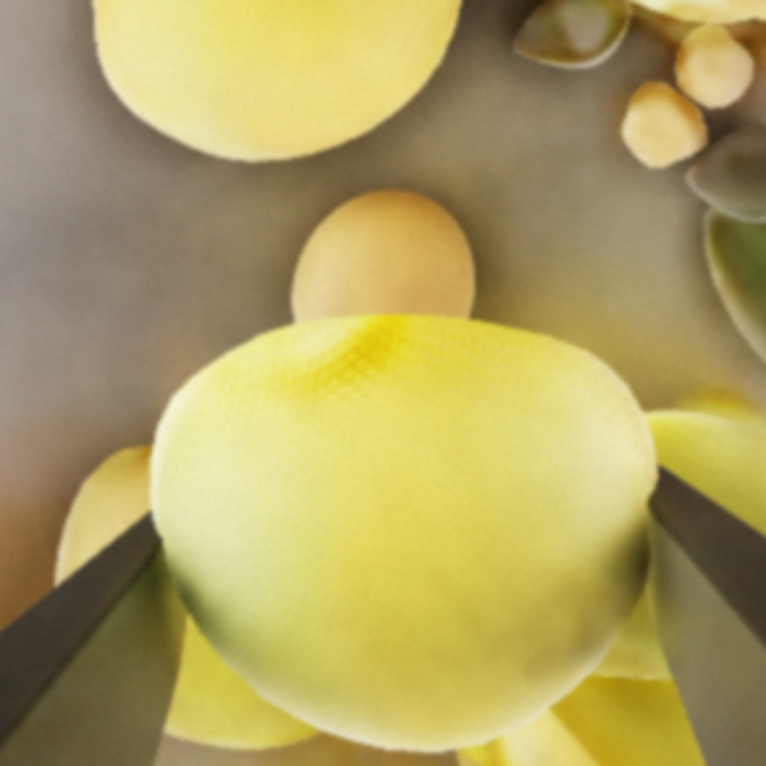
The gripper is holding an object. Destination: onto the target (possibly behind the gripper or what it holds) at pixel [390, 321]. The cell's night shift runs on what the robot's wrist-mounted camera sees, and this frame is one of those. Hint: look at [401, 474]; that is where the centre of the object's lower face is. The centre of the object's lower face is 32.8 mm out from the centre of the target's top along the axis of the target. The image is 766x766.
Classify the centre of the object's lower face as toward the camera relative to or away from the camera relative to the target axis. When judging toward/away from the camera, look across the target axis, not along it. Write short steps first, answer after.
Leading end at [401, 474], target at [390, 321]
Gap along the axis ≈ 32.8 mm
Pushed straight on, it lands at [382, 363]
Its miss has a component of 39.4 px away from the camera
Scale that way ≈ 5.93 px/mm
Offset = 39.4 / 5.93 = 6.6 mm
So: away
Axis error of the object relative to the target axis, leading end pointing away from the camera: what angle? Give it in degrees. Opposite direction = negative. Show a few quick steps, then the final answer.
If it were straight, the object would be seen about 31° from end-on
It's seen about 50° from end-on
Its rear end leans 50 - 31 = 19° away from the camera, so its leading end points toward the camera
So: -19
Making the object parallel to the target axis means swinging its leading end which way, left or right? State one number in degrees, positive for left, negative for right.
+6
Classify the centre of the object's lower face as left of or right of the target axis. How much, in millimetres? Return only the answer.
2.4 mm left
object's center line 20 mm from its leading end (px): [408, 615]
